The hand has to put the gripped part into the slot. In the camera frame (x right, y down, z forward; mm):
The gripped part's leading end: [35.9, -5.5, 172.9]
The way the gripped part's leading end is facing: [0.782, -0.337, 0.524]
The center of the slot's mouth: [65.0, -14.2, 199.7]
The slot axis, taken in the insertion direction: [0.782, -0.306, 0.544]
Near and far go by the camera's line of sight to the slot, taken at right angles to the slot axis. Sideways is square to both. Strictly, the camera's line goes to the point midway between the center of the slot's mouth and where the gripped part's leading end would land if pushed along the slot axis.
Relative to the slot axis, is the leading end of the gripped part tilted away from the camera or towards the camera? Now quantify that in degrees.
towards, 1°

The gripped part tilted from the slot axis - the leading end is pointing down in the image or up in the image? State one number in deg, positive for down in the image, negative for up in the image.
-2

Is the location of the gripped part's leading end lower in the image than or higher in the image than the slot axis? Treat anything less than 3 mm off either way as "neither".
neither

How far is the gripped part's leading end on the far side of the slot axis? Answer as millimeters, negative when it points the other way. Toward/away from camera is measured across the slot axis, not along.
-6.2
